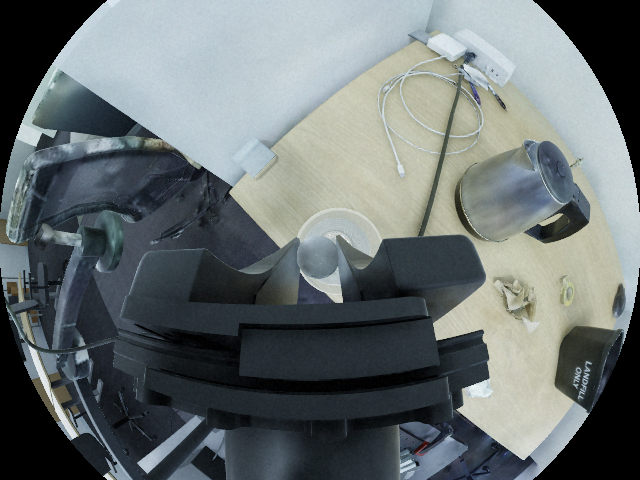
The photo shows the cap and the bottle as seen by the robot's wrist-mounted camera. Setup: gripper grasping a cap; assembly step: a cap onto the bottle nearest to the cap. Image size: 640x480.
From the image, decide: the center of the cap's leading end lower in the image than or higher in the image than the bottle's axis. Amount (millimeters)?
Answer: Lower, 6.2 mm
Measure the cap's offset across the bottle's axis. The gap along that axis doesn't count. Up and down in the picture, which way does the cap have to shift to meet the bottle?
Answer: Up
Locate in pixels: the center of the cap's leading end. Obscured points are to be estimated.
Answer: (318, 257)
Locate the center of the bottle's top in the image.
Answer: (334, 248)
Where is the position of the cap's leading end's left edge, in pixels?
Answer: (297, 257)
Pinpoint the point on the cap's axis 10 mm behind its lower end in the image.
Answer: (317, 256)
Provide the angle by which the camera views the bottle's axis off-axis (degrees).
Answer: 4°
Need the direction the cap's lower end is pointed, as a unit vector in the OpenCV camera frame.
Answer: [0.05, 0.14, 0.99]
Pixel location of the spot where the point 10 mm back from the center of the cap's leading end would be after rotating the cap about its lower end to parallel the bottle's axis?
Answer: (316, 257)
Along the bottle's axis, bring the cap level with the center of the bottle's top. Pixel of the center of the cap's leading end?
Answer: (319, 257)
